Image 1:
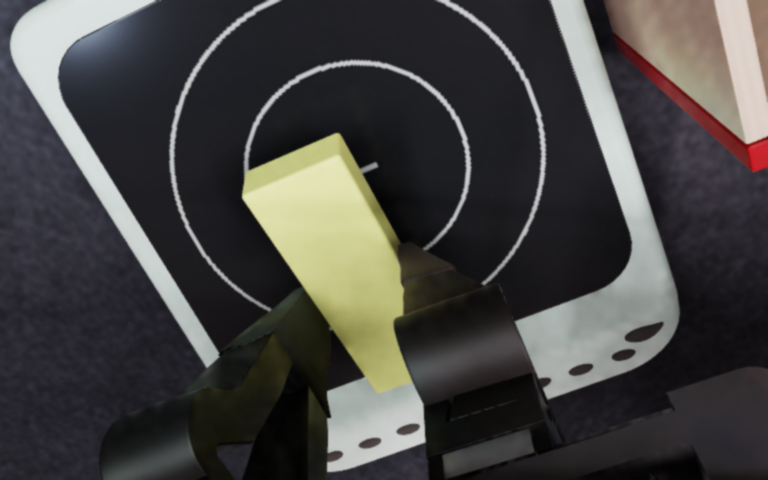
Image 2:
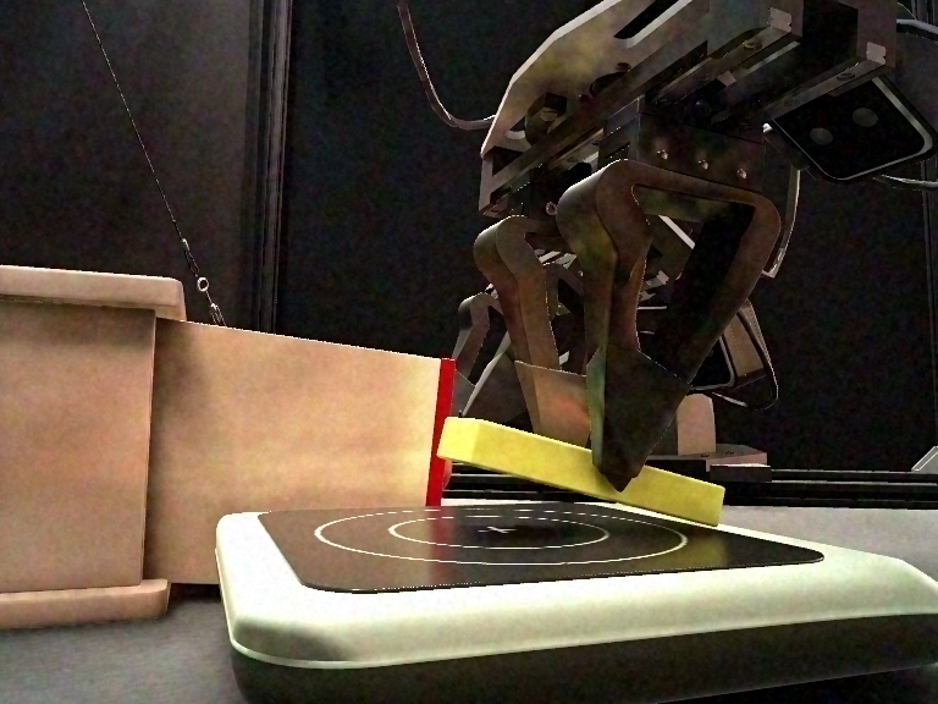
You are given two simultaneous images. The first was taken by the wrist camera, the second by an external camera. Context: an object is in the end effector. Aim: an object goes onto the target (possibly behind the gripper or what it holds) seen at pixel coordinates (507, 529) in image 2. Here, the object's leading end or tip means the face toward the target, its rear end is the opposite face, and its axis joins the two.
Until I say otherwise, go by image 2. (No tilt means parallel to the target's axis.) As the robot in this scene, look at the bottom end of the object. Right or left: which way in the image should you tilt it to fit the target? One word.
right
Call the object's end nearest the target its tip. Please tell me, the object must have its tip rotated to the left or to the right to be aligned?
To the right.
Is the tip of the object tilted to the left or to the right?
The tip is tilted to the left.
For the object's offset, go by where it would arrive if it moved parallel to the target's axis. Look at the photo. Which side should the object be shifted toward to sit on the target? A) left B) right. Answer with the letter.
A
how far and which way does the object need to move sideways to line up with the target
19.8 mm left
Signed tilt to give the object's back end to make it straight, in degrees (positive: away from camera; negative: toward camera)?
-5°
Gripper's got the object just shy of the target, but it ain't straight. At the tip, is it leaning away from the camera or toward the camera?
Toward
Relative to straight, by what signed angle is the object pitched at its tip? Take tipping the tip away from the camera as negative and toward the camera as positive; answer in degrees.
+5°
